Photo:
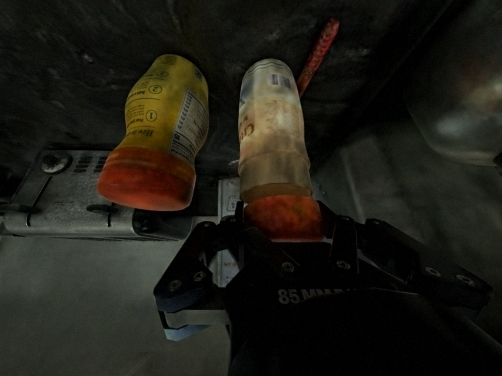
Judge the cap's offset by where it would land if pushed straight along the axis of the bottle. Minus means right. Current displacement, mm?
-3.6 mm
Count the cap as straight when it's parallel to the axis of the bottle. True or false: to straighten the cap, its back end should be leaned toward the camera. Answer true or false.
false
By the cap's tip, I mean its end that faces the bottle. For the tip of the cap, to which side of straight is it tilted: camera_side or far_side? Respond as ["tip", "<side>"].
["tip", "far_side"]
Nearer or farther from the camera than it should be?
farther
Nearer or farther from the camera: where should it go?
nearer
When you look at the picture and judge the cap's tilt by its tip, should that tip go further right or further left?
The tip should go further right.
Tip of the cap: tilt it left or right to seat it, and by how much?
Right by 1.5°
